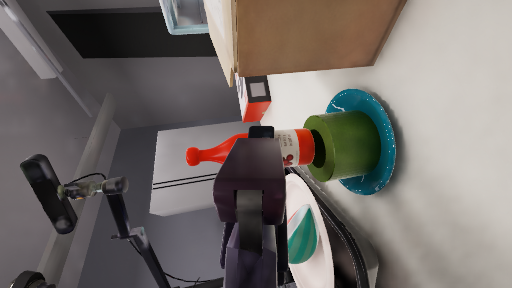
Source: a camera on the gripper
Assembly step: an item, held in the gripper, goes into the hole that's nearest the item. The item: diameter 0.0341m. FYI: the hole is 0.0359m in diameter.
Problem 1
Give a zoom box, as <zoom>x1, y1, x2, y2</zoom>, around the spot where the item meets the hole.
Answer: <zoom>160, 70, 350, 260</zoom>
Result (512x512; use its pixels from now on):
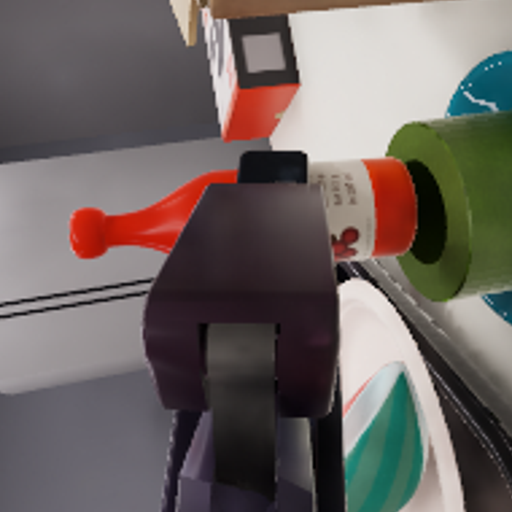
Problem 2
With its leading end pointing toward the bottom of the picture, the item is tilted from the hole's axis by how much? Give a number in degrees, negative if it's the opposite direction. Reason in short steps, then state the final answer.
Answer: Leading end at (402, 205)
50 mm back along its center line: (256, 218)
If it were straight, that would be at (258, 227)
The difference has a component of 9.5 px toward the top of the picture
At about 3.04 px/mm, that's 9.5 / 3.04 = 3.1 mm
Its back end leans asin(3.1 / 50) = 4° that way, so its leading end points toward the bottom of the picture
Final answer: +4
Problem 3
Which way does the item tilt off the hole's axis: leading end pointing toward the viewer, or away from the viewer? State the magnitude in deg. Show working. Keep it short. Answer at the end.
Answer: If it were straight, the item would be seen about 66° from end-on
It's seen about 71° from end-on
Its back end leans 71 - 66 = 5° away from the viewer, so its leading end points toward the viewer
Final answer: Toward, 5°
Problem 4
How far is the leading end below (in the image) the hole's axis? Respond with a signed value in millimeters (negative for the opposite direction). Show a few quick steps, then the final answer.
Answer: Leading end at (402, 205), hole at (418, 212)
Gap along the axis ≈ 4.7 mm
Pushed straight in, it lands at (415, 203)
Its miss has a component of 9.7 px toward the top of the picture
Scale that way ≈ 2.95 px/mm
Offset = 9.7 / 2.95 = 3.3 mm
Final answer: -3.3
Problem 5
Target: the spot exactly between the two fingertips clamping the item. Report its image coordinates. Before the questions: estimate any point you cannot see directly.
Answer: (275, 196)
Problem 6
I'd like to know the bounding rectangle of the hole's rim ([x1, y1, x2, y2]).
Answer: [395, 159, 446, 265]
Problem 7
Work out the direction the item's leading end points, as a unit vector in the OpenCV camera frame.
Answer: [0.99, -0.09, 0.07]
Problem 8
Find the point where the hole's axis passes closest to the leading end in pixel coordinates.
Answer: (405, 214)
